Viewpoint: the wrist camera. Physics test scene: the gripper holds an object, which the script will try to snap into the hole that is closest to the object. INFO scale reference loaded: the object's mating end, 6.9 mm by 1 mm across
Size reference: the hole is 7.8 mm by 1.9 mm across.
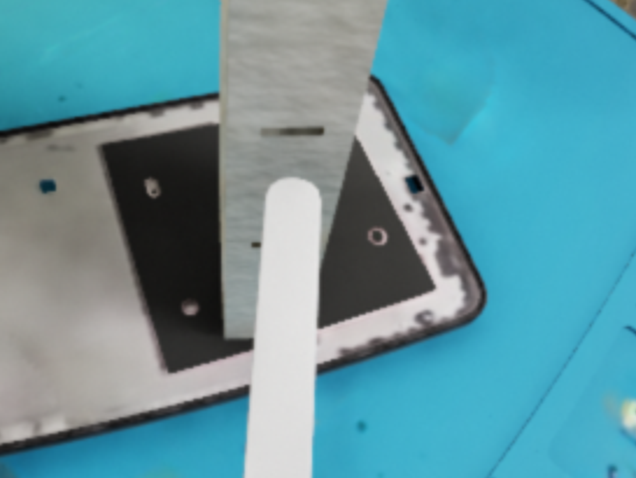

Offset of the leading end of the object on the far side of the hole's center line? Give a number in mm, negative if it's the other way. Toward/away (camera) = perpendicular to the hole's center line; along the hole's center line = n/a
3.8
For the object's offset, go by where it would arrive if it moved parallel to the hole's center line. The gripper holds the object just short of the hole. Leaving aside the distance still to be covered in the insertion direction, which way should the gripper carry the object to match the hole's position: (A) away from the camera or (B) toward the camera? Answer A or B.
B
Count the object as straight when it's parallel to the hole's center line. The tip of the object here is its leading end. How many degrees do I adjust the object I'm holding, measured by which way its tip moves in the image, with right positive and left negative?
-7°
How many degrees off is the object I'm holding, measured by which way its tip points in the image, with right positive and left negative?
7°
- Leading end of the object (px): [294, 179]
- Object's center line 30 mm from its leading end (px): [280, 422]
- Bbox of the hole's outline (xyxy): [259, 126, 324, 136]
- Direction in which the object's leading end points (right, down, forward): [0.05, -0.81, 0.58]
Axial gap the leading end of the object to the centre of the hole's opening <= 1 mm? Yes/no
No
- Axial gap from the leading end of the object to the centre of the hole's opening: 4.5 mm
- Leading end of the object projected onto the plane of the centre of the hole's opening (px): [291, 148]
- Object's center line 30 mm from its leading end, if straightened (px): [314, 419]
